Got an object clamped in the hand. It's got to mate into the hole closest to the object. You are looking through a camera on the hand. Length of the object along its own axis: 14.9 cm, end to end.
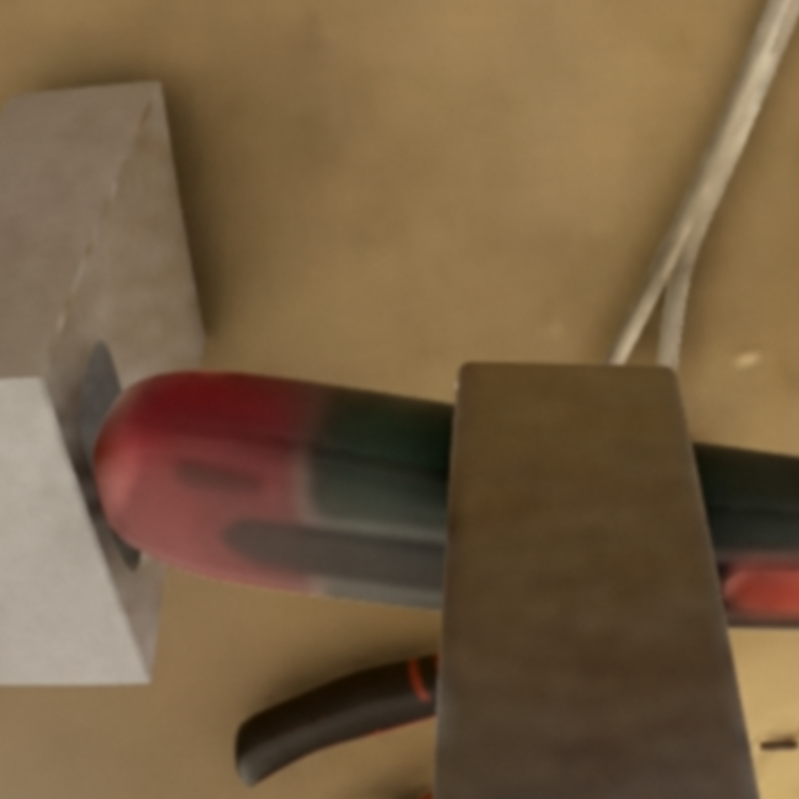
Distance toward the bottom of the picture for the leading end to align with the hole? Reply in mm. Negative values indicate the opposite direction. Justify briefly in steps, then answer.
Leading end at (119, 461), hole at (116, 459)
Gap along the axis ≈ 2.6 mm
Pushed straight in, it lands at (101, 462)
Its miss has a component of 2.5 px toward the bottom of the picture
Scale that way ≈ 7.19 px/mm
Offset = 2.5 / 7.19 = 0.3 mm
Final answer: -0.3
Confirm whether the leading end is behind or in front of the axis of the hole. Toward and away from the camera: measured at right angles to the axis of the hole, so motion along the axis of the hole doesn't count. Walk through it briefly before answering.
Leading end at (119, 461), hole at (116, 459)
Gap along the axis ≈ 2.6 mm
Pushed straight in, it lands at (101, 462)
Its miss has a component of 15.4 px toward the viewer
Scale that way ≈ 1.96 px/mm
Offset = 15.4 / 1.96 = 7.9 mm
Final answer: in front
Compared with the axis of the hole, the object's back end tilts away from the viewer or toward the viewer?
toward
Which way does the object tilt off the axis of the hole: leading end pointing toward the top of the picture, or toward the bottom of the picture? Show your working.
Leading end at (119, 461)
50 mm back along its center line: (482, 513)
If it were straight, that would be at (484, 437)
The difference has a component of 73.0 px toward the bottom of the picture
At about 7.63 px/mm, that's 73.0 / 7.63 = 9.6 mm
Its back end leans asin(9.6 / 50) = 11° that way, so its leading end points toward the top of the picture
Final answer: up
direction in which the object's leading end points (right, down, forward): [-0.99, -0.10, 0.02]
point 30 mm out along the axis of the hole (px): (321, 447)
